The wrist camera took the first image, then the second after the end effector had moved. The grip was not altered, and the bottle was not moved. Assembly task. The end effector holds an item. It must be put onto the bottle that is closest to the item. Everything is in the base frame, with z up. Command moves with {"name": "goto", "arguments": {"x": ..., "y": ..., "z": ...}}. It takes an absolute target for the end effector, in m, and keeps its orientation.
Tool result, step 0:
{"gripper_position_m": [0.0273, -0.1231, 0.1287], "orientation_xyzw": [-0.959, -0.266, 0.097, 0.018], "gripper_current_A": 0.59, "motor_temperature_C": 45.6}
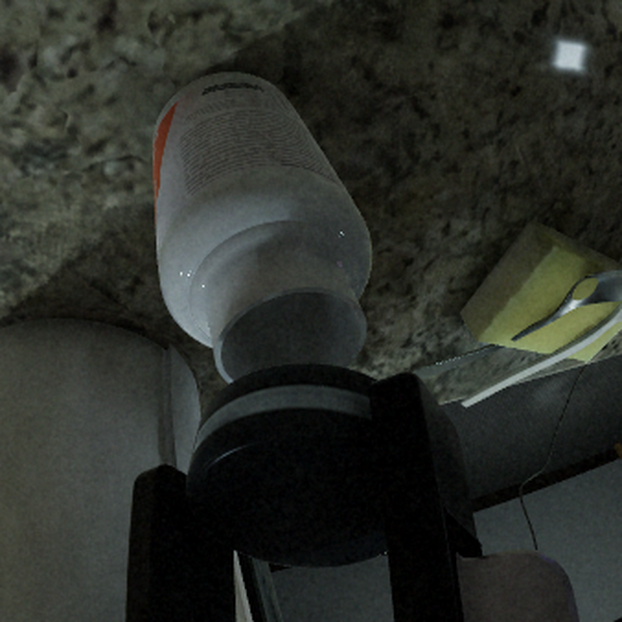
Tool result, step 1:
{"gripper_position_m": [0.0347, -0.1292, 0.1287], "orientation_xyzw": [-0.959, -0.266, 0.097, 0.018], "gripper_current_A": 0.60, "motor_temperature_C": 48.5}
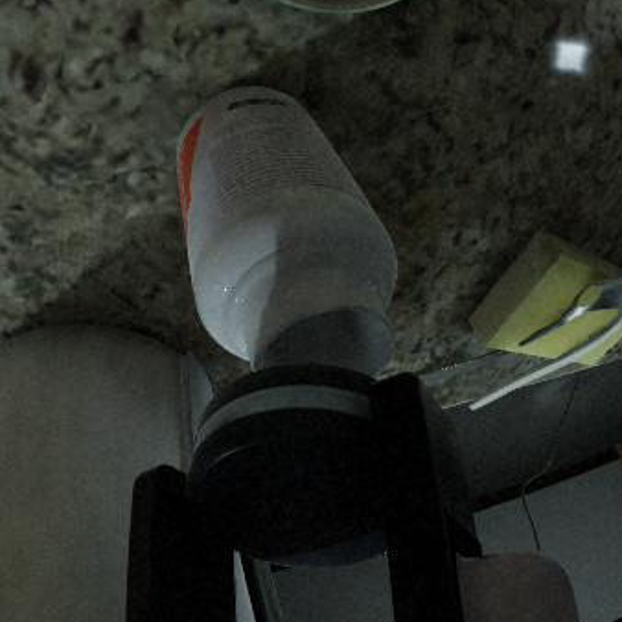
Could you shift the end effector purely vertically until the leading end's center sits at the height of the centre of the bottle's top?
{"name": "goto", "arguments": {"x": 0.0347, "y": -0.1292, "z": 0.1061}}
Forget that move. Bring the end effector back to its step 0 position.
{"name": "goto", "arguments": {"x": 0.0273, "y": -0.1231, "z": 0.1287}}
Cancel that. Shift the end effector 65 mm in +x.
{"name": "goto", "arguments": {"x": 0.0997, "y": -0.1292, "z": 0.1287}}
